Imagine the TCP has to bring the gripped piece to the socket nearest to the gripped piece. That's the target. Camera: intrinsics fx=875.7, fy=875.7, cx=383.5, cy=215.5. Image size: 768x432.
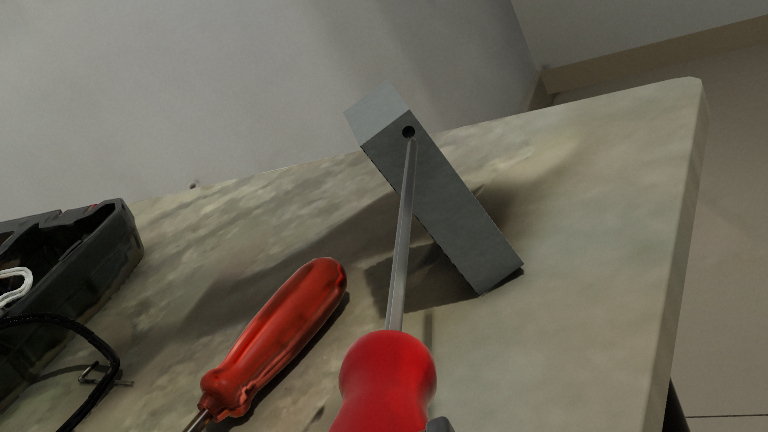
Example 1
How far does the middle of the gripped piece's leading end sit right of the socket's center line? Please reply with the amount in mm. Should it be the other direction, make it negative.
-0.1
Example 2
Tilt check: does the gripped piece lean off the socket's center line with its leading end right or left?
Right
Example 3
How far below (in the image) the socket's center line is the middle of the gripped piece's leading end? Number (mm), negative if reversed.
0.0
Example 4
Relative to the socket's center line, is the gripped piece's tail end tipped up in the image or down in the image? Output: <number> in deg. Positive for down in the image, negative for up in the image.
-1
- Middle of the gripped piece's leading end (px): (413, 139)
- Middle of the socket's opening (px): (408, 132)
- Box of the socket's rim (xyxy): [402, 125, 415, 138]
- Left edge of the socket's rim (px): (402, 132)
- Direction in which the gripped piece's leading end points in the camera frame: [0.06, -0.38, 0.92]
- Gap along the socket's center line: 9.4 mm
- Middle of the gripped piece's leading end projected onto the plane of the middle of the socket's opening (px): (408, 132)
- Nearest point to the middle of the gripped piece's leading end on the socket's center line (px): (413, 139)
